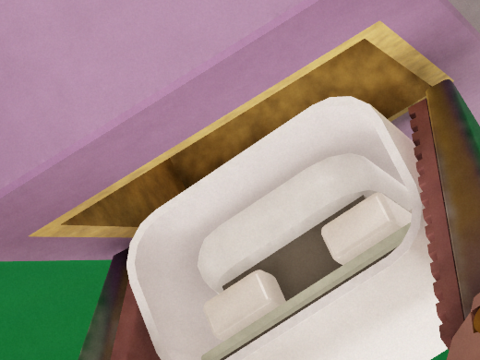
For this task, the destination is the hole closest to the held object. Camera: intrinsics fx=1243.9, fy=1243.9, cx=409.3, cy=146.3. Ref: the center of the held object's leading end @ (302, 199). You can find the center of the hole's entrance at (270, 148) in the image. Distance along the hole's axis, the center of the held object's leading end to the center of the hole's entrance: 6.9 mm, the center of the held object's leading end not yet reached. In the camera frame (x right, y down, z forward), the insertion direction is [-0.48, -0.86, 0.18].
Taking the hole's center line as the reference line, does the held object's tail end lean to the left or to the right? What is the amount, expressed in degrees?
left, 2°
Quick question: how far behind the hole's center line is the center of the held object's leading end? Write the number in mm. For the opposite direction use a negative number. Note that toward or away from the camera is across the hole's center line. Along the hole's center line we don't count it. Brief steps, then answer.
Leading end at (302, 199), hole at (270, 148)
Gap along the axis ≈ 6.9 mm
Pushed straight in, it lands at (282, 162)
Its miss has a component of 17.7 px away from the viewer
Scale that way ≈ 1.43 px/mm
Offset = 17.7 / 1.43 = 12.4 mm
Final answer: 12.4
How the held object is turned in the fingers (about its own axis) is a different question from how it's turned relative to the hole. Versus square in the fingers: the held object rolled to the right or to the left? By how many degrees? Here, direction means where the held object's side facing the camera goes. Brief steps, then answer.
Across its leading end, its midline runs from (210, 259) to (397, 137)
Square in the fingers, that would run from (209, 258) to (398, 138)
So it's rolled about 1° to the left
Final answer: left, 1°
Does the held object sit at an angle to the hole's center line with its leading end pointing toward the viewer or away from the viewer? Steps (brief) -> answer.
If it were straight, the held object would be seen about 80° from end-on
It's seen about 63° from end-on
Its tail end leans 80 - 63 = 17° toward the viewer, so its leading end points away from the viewer
Final answer: away
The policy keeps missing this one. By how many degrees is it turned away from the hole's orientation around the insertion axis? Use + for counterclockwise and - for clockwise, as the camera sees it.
2°
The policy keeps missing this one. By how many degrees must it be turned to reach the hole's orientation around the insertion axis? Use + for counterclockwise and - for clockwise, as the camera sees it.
-2°
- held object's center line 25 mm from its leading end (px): (366, 333)
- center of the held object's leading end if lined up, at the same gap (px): (291, 188)
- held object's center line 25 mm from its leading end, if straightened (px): (377, 338)
